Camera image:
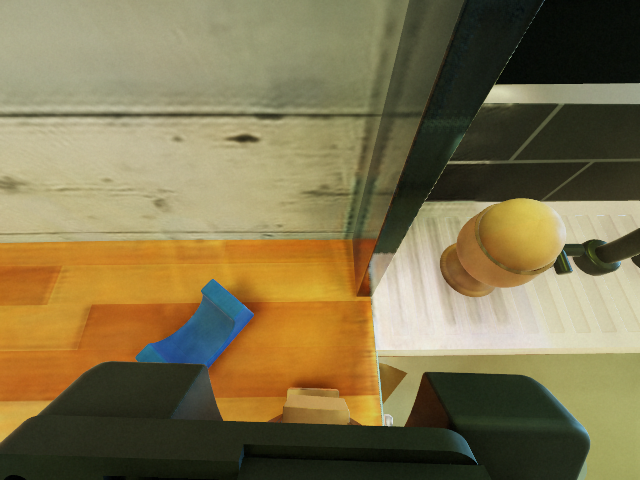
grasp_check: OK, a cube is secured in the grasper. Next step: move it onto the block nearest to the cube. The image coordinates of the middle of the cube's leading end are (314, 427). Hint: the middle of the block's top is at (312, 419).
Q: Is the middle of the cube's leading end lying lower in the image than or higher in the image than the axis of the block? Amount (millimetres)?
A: 2.3 mm lower
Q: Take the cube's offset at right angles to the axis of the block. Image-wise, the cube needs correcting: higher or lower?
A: Higher
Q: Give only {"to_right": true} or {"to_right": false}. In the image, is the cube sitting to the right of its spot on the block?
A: {"to_right": true}
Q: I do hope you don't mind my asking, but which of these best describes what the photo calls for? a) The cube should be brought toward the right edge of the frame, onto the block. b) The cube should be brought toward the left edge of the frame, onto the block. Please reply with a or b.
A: b
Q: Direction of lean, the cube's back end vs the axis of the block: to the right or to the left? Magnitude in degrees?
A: Can't tell exactly from this view: somewhere between 23 deg left and 5 deg right. I'd look again from closer, or from another side.
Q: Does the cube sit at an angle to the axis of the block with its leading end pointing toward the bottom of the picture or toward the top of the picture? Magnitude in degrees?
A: Hard to tell from this view: somewhere between 21 deg up and 7 deg down. A closer look or another angle would help.
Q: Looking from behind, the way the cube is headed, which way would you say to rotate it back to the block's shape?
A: Counterclockwise.
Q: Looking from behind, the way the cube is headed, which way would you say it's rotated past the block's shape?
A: Clockwise.
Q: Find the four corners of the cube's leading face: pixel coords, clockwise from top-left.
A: (289, 393), (344, 398), (341, 463), (283, 458)
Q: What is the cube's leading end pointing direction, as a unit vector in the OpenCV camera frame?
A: [-0.01, 0.33, 0.94]
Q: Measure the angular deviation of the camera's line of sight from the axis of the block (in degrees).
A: 8
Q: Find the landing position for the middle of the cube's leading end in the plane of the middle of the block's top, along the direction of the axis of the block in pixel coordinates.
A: (315, 423)
